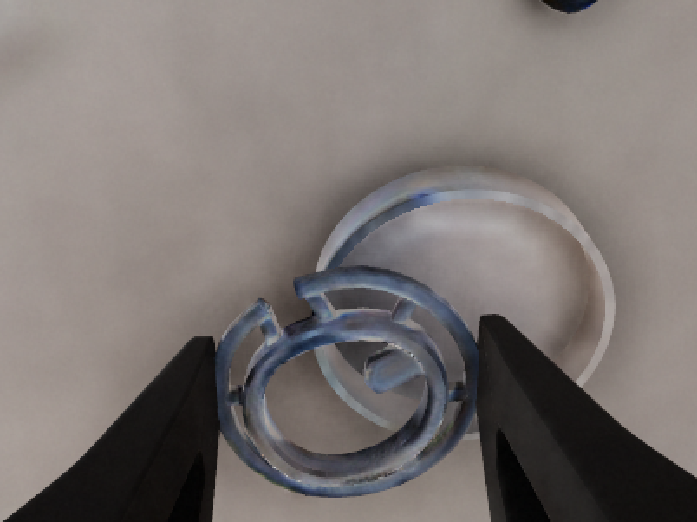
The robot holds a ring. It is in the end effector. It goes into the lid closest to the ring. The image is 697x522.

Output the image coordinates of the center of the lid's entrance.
[462, 324]
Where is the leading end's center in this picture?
[341, 381]
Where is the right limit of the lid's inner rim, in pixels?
[606, 305]
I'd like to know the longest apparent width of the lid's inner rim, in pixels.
286
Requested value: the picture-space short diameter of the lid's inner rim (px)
232
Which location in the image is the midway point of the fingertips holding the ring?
[346, 358]
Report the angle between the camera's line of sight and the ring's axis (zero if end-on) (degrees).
40
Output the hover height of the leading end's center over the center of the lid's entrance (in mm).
11.4
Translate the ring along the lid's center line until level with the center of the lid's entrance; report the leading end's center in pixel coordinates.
[340, 331]
